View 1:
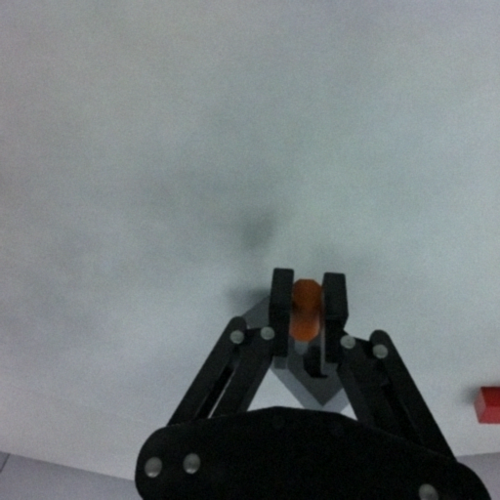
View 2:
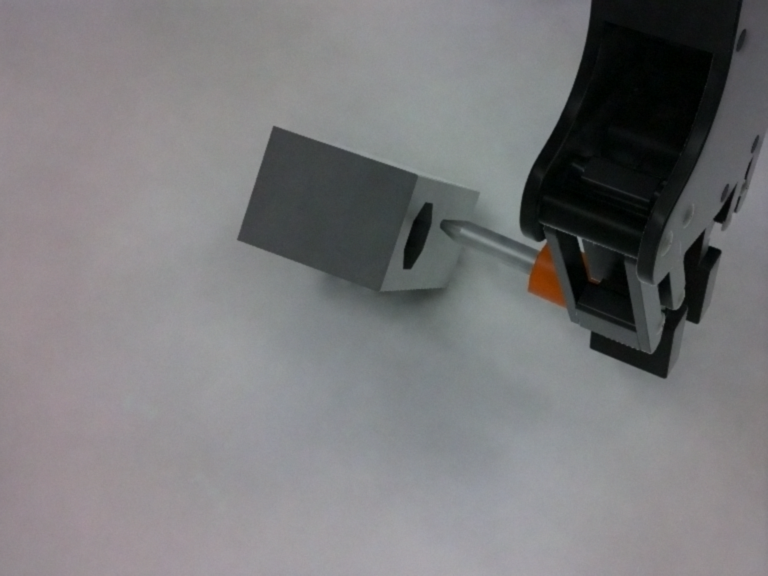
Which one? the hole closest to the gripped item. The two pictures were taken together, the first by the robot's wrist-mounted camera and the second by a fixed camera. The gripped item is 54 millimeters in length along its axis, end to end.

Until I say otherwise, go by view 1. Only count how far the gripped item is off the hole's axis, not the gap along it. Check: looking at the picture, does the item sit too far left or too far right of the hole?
Too far left

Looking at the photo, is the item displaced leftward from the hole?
Yes

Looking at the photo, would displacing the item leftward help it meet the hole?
No

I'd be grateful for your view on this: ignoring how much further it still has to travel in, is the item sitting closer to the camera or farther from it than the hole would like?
farther

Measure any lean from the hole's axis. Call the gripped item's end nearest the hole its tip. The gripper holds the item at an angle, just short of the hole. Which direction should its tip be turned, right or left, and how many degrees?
Right, 5.1 degrees

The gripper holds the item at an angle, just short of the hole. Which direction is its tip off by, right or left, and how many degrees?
Left, 5.1 degrees

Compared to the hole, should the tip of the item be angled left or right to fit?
Right.
